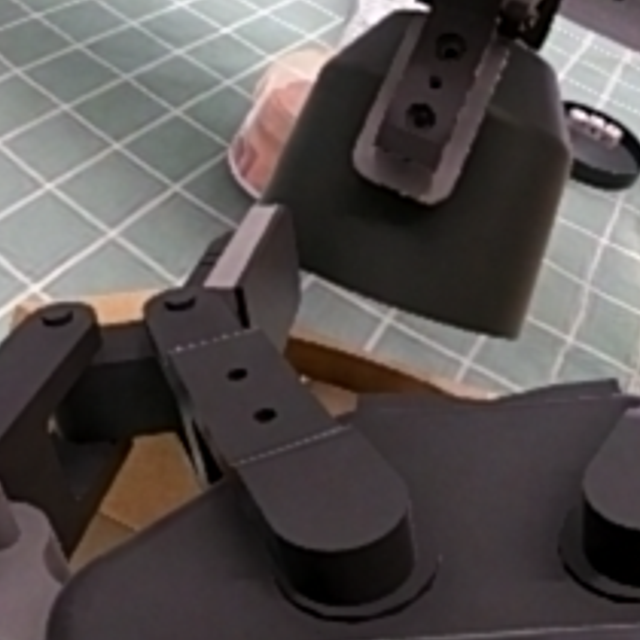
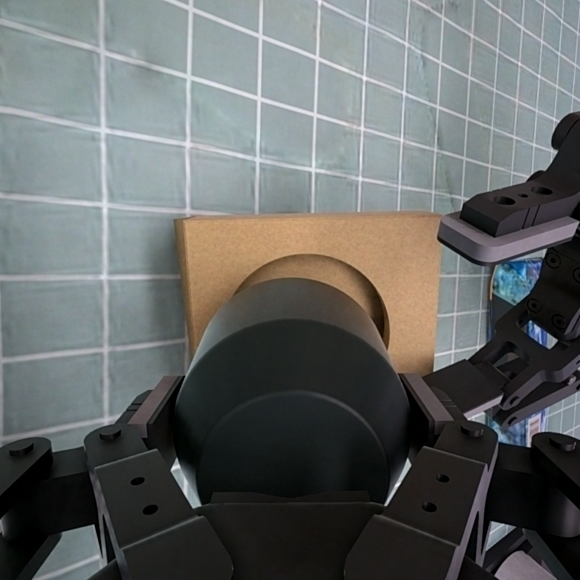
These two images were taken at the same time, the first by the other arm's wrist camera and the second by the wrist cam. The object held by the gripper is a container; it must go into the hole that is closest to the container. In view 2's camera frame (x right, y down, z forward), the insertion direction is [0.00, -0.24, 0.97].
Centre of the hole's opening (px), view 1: (363, 385)
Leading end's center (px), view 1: (381, 286)
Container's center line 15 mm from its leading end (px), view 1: (401, 234)
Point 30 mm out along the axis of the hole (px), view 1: (401, 277)
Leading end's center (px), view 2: (291, 369)
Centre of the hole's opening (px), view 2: (306, 336)
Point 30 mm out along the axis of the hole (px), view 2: (309, 362)
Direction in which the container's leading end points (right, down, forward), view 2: [0.00, -0.22, 0.98]
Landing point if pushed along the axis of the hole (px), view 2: (291, 346)
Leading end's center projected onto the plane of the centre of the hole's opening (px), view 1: (349, 374)
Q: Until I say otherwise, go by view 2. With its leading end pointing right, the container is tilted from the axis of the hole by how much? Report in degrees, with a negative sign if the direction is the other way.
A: 0
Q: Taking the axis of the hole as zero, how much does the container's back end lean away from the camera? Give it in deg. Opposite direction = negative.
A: -1
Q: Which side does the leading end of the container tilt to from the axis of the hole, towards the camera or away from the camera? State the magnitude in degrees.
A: 1° away
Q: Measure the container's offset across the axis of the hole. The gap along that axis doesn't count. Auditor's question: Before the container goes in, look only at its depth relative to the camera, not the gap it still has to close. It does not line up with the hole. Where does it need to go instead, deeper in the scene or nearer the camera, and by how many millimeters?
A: Nearer the camera, 4.4 mm
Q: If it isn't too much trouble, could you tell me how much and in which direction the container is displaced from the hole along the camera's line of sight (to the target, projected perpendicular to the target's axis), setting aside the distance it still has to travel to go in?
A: 4.4 mm away from the camera
